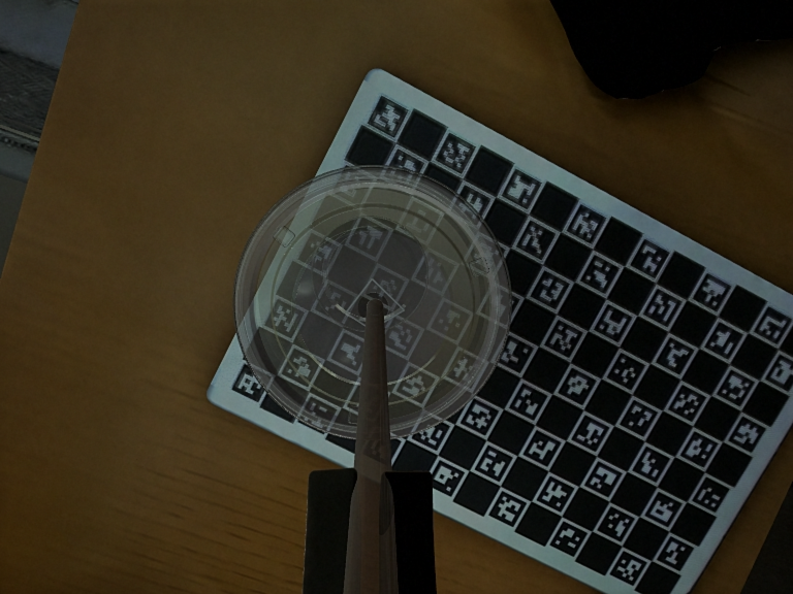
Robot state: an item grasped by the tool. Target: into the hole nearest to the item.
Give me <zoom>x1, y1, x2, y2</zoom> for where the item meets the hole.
<zoom>320, 260, 430, 370</zoom>
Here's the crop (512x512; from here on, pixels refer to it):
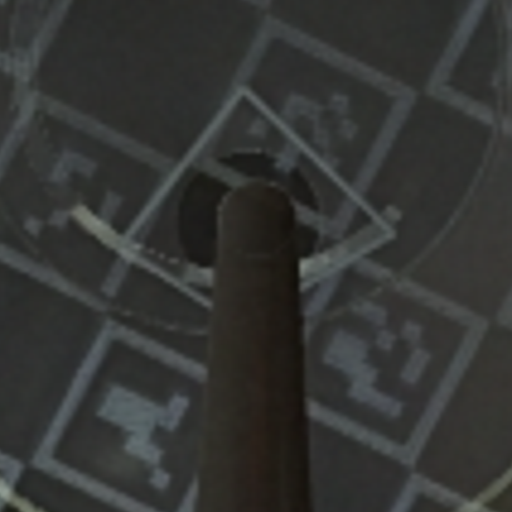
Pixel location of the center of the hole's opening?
[262, 209]
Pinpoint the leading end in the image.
[257, 219]
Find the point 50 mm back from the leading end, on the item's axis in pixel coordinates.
[255, 370]
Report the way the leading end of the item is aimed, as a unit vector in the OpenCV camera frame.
[-0.03, -0.17, 0.99]
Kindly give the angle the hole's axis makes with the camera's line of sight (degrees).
9 deg
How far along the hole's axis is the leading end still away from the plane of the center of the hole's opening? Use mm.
Can't tell exactly from nearly end-on: roughly 0 to 15 mm. A side view would settle it.
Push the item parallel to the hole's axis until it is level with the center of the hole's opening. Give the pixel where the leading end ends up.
[258, 203]
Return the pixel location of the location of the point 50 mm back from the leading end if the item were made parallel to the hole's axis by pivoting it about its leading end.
[249, 353]
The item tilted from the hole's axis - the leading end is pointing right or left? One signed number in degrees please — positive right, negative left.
0
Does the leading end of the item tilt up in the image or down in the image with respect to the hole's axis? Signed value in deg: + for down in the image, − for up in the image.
-1
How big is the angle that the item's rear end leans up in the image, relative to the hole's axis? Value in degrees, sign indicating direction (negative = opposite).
-1
